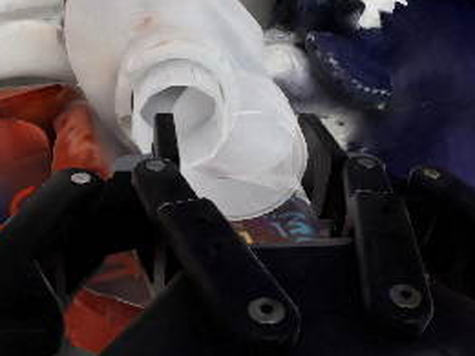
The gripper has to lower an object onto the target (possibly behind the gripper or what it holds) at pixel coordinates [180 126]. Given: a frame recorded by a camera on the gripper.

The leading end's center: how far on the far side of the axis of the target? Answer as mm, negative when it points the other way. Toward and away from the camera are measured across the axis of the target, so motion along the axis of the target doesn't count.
-4.8

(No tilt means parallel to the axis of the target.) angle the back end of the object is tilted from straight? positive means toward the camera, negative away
-6°

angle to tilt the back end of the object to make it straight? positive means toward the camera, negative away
+6°

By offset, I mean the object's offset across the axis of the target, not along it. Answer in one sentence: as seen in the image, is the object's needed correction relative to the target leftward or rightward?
Its needed correction is leftward.

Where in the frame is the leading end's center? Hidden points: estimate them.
x=230, y=128

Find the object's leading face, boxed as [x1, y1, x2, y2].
[167, 69, 292, 179]

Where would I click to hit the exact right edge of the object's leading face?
x=292, y=114

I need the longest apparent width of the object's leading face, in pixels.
126 px

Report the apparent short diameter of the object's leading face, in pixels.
108 px

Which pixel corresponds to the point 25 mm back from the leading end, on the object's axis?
x=242, y=167

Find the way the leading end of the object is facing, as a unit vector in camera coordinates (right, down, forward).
[-0.02, -0.45, 0.89]

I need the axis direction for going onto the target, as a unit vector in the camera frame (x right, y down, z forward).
[0.00, -0.35, 0.93]

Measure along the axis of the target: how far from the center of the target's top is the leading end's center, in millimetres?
22.0 mm

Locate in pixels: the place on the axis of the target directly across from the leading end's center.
x=183, y=151

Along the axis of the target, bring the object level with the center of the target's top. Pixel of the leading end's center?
x=223, y=106

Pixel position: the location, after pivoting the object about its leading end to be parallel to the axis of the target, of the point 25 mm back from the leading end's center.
x=241, y=161
